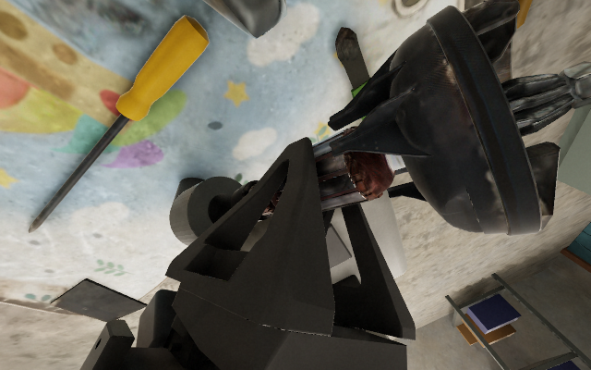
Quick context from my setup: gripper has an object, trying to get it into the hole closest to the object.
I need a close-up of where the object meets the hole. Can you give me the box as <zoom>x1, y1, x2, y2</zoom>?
<zoom>120, 70, 350, 300</zoom>
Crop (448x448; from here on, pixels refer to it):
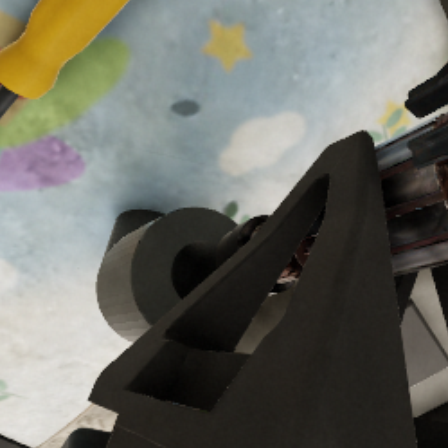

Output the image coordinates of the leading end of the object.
[244, 262]

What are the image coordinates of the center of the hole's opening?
[204, 273]

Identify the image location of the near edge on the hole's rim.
[172, 282]

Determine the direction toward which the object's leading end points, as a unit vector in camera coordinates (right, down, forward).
[-0.73, 0.27, 0.63]

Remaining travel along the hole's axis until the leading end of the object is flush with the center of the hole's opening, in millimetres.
32 mm

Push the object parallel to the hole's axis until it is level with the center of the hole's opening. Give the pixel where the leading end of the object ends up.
[203, 273]

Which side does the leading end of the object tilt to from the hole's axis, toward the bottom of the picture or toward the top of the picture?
Down

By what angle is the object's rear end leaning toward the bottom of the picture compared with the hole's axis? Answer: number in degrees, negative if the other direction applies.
-2.8

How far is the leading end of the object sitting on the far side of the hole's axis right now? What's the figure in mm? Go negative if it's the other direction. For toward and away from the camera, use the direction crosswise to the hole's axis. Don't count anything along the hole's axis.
0

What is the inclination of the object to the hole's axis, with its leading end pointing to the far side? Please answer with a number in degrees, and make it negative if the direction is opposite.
-1.5
